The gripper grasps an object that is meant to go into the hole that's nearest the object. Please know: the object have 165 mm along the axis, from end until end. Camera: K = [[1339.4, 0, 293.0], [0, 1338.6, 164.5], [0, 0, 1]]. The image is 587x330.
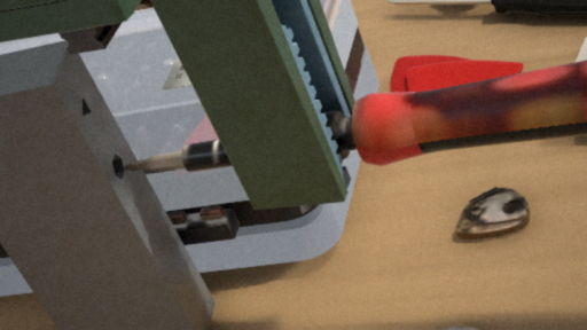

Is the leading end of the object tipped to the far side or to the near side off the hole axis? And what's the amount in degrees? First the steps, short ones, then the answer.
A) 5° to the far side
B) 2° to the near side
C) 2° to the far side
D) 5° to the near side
If it were straight, the object would be seen about 65° from end-on
It's seen about 60° from end-on
Its rear end leans 65 - 60 = 5° to the near side, so its leading end points to the far side
Answer: A

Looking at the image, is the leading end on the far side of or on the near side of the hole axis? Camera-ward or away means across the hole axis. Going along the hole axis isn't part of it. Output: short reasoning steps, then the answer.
Leading end at [125, 167], hole at [118, 166]
Gap along the axis ≈ 0.3 mm
Pushed straight in, it lands at [124, 168]
Its miss has a component of 5.4 px to the far side
Scale that way ≈ 1.67 px/mm
Offset = 5.4 / 1.67 = 3.2 mm
Answer: far side

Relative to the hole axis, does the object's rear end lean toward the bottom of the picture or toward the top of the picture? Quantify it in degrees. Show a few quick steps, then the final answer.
Leading end at [125, 167]
50 mm back along its center line: [302, 140]
If it were straight, that would be at [307, 134]
The difference has a component of 5.6 px toward the bottom of the picture
At about 4.09 px/mm, that's 5.6 / 4.09 = 1.4 mm
Its rear end leans asin(1.4 / 50) = 2° that way, so its leading end points toward the top of the picture
Answer: down, 2°

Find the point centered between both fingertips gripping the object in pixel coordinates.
[310, 169]

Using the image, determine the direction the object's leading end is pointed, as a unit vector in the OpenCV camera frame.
[-0.91, 0.13, 0.39]

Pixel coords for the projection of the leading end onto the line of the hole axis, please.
[119, 166]
